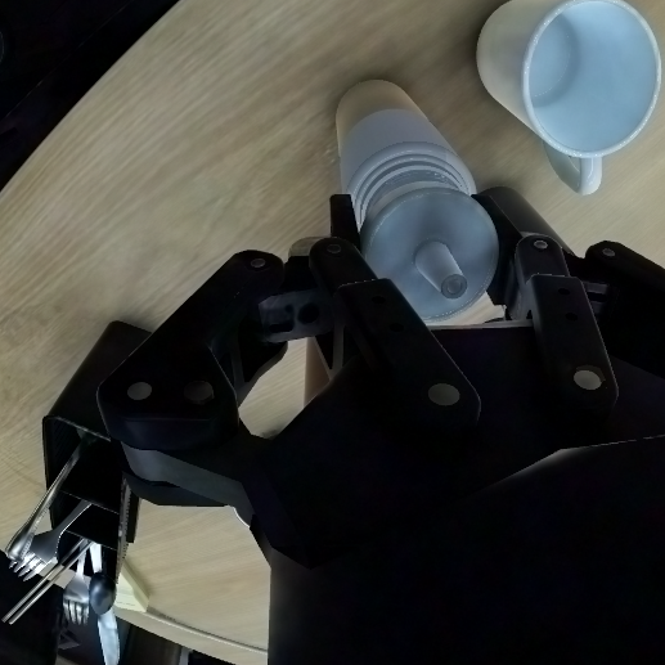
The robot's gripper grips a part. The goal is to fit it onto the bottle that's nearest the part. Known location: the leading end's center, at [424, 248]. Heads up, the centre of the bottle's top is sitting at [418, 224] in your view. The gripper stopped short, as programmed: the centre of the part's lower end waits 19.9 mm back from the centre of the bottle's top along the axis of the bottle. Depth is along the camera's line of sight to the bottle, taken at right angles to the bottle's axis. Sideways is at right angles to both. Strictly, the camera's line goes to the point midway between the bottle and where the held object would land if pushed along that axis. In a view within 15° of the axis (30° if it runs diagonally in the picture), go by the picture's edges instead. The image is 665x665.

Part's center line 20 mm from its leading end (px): [440, 268]
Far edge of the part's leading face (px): [447, 304]
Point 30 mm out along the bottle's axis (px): [436, 271]
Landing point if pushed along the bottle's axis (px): [413, 219]

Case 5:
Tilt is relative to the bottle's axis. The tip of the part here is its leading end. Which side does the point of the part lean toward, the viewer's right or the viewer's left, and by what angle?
The viewer's left, 6°

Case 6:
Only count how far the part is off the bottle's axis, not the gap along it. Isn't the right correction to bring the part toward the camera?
No

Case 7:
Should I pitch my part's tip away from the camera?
No.

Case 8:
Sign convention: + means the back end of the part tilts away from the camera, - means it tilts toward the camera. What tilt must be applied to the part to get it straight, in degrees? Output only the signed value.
+11
